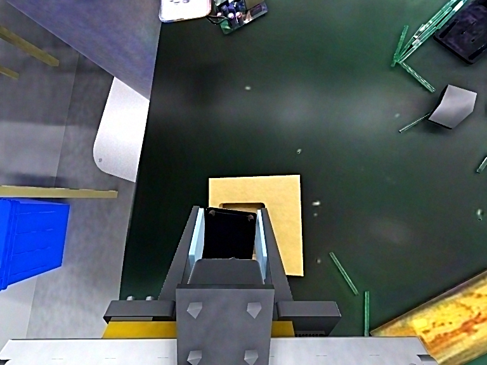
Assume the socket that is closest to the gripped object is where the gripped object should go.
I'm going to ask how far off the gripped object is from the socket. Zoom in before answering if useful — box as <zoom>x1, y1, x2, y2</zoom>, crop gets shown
<zoom>180, 180, 290, 290</zoom>
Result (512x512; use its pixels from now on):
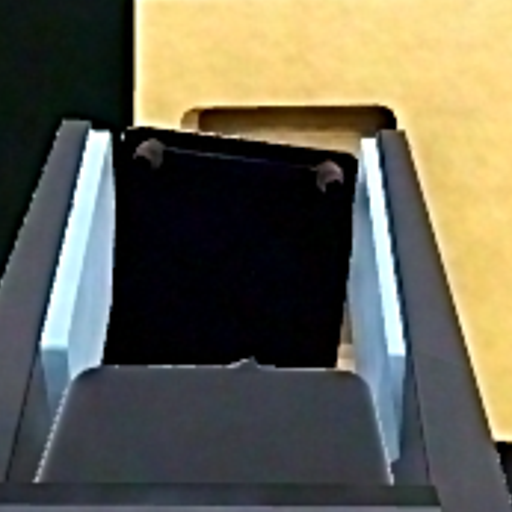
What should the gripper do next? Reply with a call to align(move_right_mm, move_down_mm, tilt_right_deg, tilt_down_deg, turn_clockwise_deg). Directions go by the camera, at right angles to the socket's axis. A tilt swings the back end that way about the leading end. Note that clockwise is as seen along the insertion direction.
align(3.9, -3.0, -15, -4, -9)
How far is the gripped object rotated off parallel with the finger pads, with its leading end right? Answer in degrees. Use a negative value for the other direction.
1
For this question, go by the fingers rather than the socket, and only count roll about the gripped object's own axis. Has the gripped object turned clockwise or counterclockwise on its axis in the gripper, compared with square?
clockwise
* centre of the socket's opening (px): [286, 229]
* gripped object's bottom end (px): [225, 270]
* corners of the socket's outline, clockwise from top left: [179, 106], [397, 104], [402, 362], [179, 351]
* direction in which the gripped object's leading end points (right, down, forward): [-0.04, 0.02, 1.00]
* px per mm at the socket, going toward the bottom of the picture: 5.4
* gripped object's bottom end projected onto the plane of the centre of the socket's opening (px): [266, 245]
